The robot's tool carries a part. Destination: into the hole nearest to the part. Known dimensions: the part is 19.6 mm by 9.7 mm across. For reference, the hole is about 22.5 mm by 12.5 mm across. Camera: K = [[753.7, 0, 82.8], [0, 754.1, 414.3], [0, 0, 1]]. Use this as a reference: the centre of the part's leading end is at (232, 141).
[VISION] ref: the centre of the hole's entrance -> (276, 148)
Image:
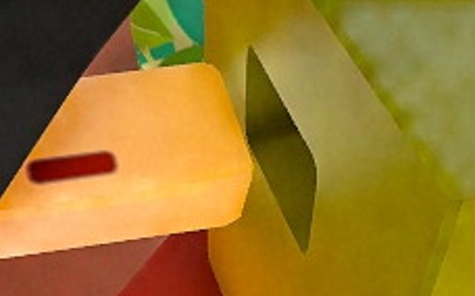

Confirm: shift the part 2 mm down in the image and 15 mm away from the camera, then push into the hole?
Not yet. That move goes the wrong way. Tilt the part's rear end 5° down in the image and 5° away from the camera, pivoting on its leading end. Turn it 10° counterclockwise, as seen from its rear end. Move the part 2 mm down in the image and 15 mm toward the camera. Then push it straight in.
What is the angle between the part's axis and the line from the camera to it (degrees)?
72
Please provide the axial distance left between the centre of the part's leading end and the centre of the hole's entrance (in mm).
1
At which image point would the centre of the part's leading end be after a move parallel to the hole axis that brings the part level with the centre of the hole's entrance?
(240, 139)
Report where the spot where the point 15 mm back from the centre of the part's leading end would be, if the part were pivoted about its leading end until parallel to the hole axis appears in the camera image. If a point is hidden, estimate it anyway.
(116, 169)
